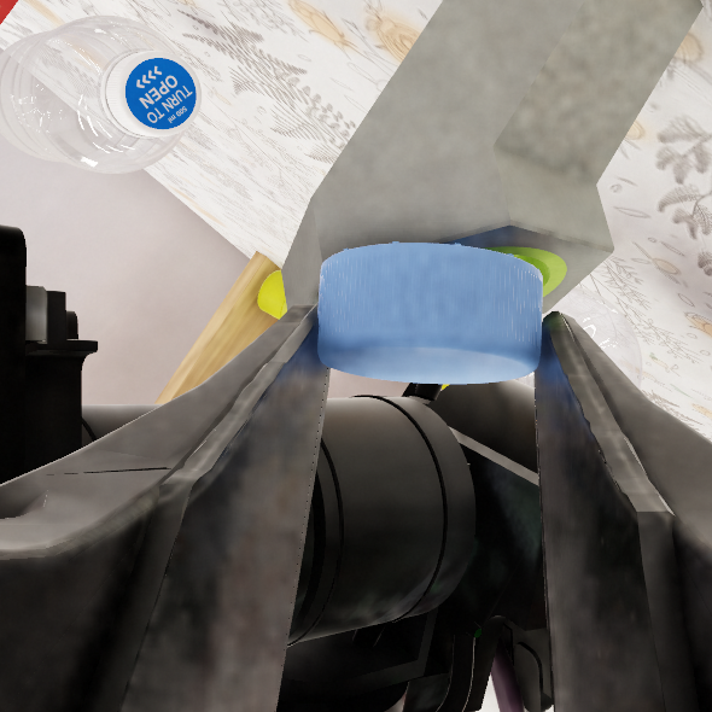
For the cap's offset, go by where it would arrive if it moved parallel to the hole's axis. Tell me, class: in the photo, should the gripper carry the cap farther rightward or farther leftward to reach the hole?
It should carry it farther rightward.
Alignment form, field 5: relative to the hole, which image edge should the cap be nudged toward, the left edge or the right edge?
Right edge
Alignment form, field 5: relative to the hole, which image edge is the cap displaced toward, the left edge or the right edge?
Left edge
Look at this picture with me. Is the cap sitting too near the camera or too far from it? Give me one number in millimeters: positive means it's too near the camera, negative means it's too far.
+24 mm
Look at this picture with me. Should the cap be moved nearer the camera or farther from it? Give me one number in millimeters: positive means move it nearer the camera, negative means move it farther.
-24 mm
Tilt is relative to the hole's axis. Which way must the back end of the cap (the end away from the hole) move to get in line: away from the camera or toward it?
Toward it
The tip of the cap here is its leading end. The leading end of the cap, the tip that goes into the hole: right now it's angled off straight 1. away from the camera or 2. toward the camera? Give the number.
2
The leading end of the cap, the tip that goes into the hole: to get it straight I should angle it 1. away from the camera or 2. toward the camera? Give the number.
1
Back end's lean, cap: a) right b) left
b
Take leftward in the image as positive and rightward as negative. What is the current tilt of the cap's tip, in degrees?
-14°
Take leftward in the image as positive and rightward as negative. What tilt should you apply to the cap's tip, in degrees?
14°
